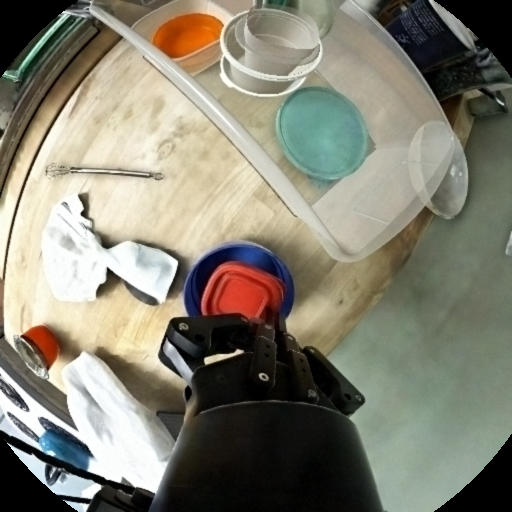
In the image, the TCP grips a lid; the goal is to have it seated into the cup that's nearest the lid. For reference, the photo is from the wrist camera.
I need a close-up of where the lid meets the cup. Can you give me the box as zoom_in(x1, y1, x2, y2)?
zoom_in(140, 200, 330, 390)
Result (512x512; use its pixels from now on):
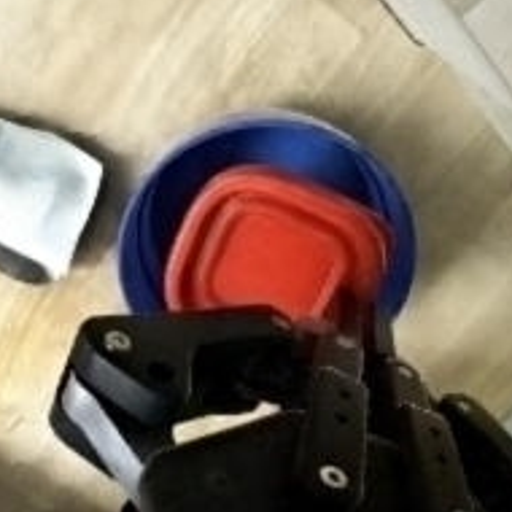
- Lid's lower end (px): (279, 268)
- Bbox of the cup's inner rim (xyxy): [122, 127, 410, 386]
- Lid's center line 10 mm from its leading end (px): (276, 280)
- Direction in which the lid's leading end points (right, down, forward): [0.06, -0.18, 0.98]
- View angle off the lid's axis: 23.2°
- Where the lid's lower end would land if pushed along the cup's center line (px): (277, 259)
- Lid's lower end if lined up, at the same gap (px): (270, 280)
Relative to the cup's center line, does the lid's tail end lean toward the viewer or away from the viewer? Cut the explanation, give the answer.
Toward
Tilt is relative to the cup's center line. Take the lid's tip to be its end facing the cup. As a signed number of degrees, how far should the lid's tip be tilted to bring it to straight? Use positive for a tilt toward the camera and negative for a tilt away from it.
+5.6°
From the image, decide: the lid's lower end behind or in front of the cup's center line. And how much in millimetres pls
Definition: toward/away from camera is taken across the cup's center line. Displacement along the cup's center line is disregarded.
4 mm in front
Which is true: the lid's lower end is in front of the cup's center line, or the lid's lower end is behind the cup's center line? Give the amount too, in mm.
4 mm in front
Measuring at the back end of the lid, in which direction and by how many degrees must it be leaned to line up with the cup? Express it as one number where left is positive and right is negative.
-10.5°
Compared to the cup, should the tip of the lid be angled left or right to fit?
Left.
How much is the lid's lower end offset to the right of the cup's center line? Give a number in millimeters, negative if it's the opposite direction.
4
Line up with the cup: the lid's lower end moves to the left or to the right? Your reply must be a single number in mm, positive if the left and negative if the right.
4
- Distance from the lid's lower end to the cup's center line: 5 mm
